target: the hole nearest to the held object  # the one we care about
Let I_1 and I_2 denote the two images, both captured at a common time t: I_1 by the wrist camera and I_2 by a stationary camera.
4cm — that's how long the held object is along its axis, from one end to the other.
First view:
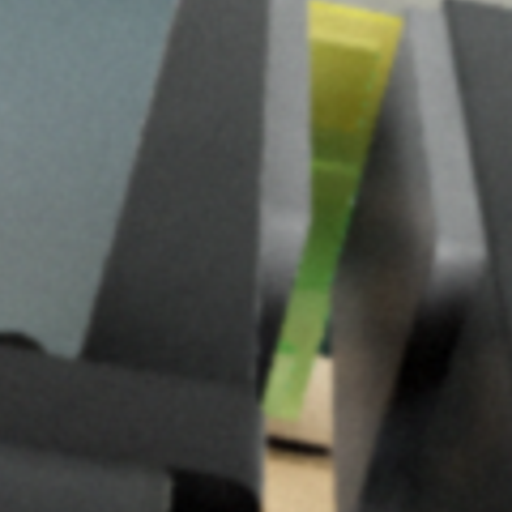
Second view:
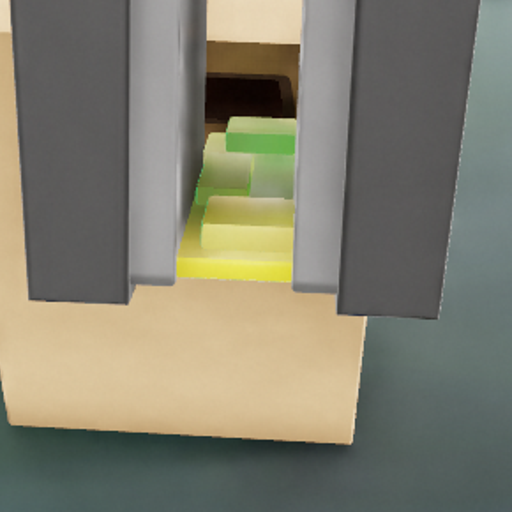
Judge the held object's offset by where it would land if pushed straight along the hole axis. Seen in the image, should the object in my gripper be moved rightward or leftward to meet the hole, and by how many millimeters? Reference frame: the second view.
Leftward, 2.7 mm
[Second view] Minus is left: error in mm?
2.7 mm
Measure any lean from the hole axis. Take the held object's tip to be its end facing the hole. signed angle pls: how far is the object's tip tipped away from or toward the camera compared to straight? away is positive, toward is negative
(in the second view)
+25°
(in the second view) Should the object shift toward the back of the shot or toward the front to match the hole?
Toward the front
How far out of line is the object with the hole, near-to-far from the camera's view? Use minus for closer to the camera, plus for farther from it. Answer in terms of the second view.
+2.5 mm
